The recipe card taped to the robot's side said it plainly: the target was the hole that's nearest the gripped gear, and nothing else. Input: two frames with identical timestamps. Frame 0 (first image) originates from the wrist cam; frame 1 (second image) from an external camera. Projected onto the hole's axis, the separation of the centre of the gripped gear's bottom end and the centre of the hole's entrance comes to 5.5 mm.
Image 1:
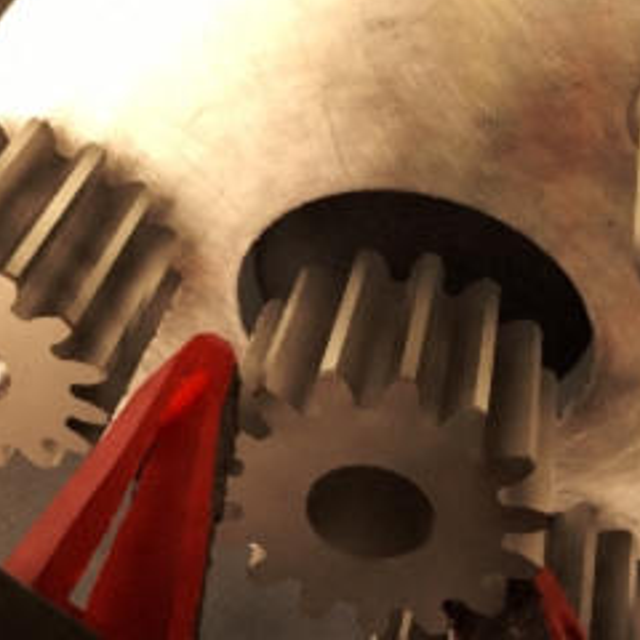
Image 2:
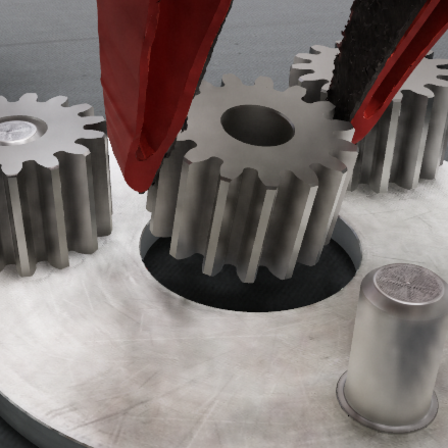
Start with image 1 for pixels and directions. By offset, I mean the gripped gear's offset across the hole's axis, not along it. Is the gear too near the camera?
No
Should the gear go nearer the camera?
Yes
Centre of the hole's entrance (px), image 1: [410, 332]
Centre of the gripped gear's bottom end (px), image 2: [237, 219]
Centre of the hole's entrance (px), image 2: [249, 242]
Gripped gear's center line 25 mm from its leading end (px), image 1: [371, 511]
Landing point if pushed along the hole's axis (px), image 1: [408, 347]
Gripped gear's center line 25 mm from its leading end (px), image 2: [257, 127]
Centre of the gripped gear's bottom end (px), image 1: [400, 376]
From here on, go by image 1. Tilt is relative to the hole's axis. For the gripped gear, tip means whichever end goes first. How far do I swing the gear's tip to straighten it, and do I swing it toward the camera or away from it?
10°, toward the camera
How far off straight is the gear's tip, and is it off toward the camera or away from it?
10°, away from the camera
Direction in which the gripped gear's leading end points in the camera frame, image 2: [-0.09, 0.74, 0.66]
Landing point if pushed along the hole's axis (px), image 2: [236, 238]
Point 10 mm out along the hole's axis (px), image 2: [250, 205]
